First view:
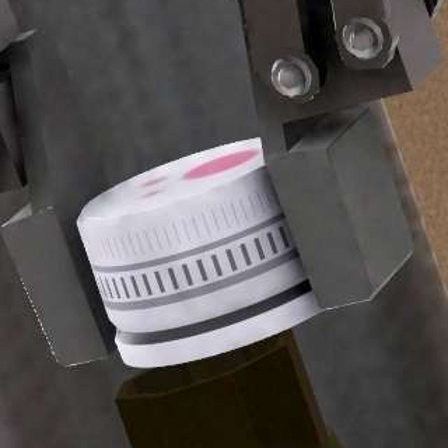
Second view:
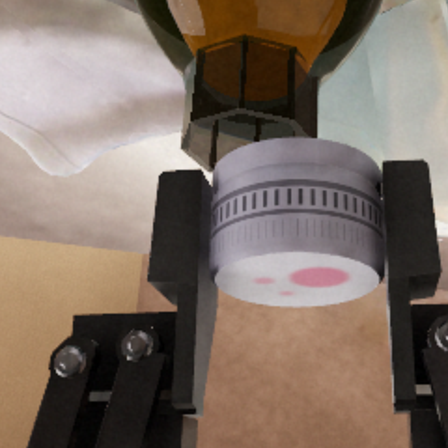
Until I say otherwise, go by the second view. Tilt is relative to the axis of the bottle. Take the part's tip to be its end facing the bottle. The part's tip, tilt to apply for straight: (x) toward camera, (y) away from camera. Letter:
y
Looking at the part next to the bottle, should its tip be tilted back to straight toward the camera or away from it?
Its tip should be tilted back away from the camera.
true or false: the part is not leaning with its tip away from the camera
true
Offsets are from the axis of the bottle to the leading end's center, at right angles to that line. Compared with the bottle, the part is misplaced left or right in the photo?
Right
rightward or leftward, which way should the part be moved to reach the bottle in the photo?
leftward
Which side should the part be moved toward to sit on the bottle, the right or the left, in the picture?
left
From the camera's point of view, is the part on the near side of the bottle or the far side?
The far side.
